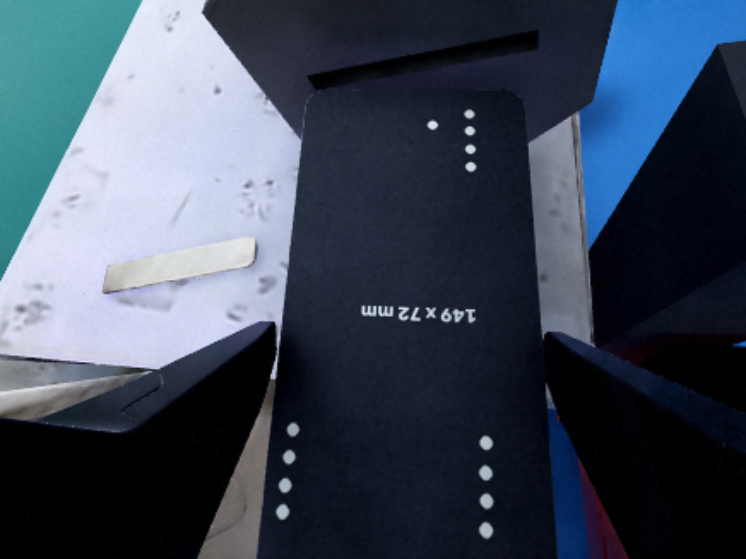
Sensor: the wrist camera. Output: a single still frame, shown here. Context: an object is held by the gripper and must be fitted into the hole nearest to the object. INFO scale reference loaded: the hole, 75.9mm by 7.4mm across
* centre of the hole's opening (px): (415, 63)
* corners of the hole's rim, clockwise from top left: (306, 75), (539, 29), (538, 49), (315, 90)
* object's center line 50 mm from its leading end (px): (410, 237)
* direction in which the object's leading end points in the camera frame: [0.04, -0.96, 0.29]
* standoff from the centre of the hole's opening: 8.9 mm
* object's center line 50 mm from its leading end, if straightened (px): (410, 230)
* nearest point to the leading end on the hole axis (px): (415, 83)
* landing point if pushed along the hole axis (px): (414, 69)
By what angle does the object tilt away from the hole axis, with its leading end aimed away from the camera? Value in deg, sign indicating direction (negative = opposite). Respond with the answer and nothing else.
-7
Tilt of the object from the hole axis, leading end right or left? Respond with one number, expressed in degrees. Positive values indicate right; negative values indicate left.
0
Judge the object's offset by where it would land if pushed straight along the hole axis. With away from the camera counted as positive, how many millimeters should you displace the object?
-2.8 mm
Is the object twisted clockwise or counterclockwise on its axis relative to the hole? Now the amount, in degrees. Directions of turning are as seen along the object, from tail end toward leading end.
clockwise, 14°
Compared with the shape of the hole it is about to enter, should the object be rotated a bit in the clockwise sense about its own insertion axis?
No
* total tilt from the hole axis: 7°
